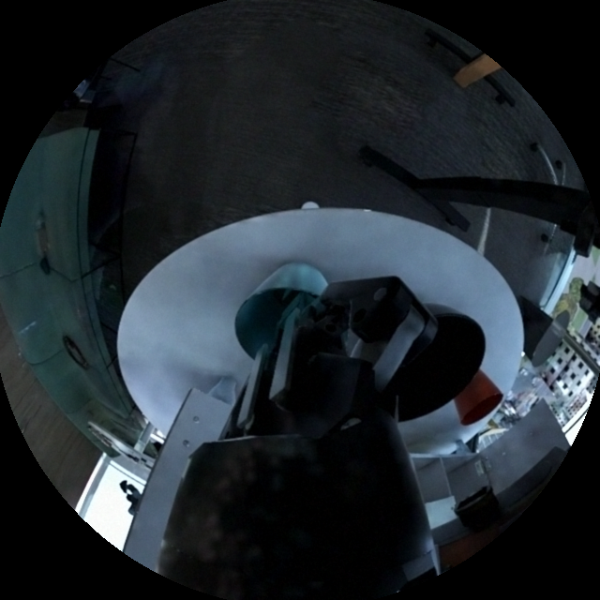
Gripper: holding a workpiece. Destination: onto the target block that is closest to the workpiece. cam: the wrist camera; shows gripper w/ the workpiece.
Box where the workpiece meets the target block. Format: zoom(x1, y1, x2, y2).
zoom(260, 250, 360, 350)
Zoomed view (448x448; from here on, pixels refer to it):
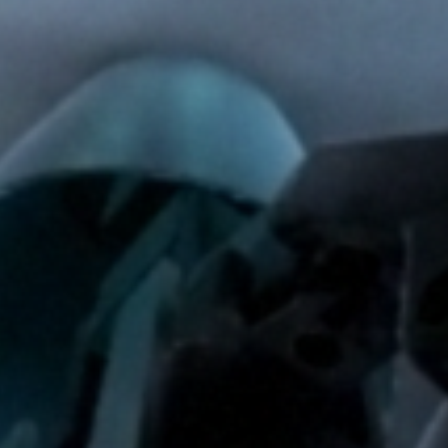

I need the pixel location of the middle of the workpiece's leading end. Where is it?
(195, 272)

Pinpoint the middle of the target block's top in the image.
(184, 225)

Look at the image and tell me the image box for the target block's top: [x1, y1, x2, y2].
[97, 143, 271, 300]

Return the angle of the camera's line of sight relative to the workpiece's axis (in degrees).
25

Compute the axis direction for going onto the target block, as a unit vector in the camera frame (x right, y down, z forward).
[0.07, -0.46, 0.88]

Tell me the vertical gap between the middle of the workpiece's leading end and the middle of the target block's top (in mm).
17.4

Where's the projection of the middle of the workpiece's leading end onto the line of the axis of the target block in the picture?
(178, 267)

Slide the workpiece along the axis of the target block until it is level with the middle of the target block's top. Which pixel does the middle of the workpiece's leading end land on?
(199, 229)

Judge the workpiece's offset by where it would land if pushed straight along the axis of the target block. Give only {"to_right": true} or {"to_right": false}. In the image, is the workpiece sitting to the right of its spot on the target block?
{"to_right": true}

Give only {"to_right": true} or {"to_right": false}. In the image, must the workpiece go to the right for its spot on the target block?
{"to_right": false}
